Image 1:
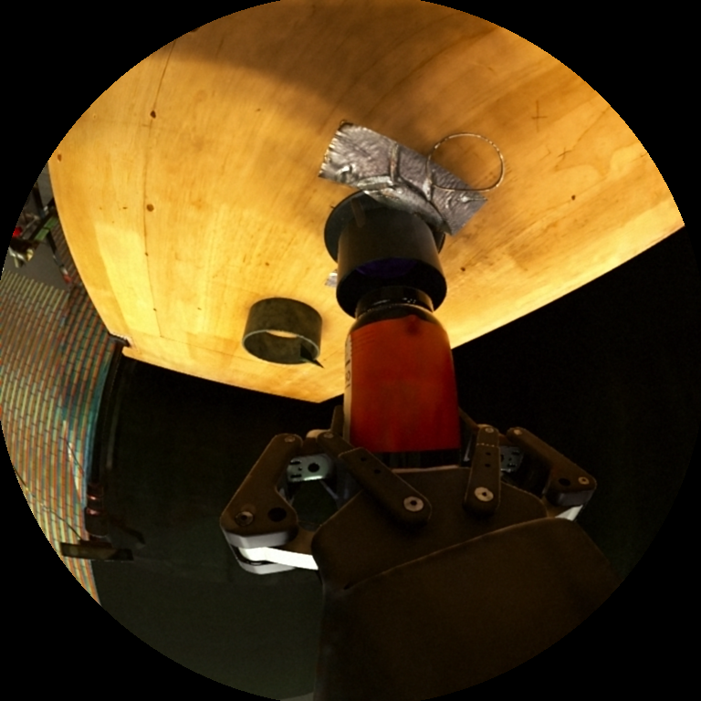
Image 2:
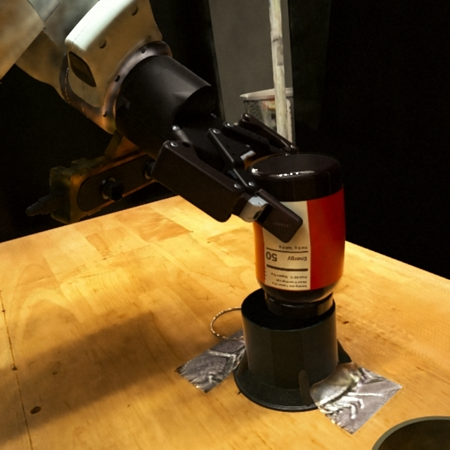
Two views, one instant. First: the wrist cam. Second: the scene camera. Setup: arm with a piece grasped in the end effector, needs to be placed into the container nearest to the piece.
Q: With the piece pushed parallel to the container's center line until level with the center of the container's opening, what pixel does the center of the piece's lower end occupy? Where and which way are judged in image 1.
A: (393, 305)
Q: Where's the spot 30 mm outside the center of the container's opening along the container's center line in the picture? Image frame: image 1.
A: (395, 334)
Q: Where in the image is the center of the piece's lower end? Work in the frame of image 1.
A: (394, 309)
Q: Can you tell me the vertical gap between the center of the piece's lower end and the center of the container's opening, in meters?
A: 0.0039
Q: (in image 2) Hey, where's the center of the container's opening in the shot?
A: (287, 304)
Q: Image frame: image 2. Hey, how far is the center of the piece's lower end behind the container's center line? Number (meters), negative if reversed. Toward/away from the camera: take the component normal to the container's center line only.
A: -0.0008
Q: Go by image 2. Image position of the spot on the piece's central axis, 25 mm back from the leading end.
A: (297, 273)
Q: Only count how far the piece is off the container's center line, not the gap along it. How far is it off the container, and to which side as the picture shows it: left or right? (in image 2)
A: 9.8 mm to the right
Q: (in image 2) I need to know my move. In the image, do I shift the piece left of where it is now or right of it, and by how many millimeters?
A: Left of it, 9.8 mm
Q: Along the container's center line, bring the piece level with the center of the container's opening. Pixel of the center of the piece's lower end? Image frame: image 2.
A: (298, 304)
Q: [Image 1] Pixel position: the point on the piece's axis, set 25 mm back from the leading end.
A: (396, 340)
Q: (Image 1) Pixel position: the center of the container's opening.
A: (392, 297)
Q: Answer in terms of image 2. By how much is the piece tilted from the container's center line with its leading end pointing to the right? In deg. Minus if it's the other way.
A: -1
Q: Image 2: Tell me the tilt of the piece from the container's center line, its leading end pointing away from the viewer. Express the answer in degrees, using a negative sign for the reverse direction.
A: 1
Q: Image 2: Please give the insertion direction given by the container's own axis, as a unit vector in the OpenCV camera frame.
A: [0.12, 0.93, 0.34]
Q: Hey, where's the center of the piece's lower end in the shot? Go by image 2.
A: (298, 300)
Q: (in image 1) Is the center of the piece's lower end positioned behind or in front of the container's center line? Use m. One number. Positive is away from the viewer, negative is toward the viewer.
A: 0.0098
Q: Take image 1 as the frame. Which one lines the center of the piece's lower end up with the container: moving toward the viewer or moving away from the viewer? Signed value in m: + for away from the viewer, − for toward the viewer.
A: -0.0098
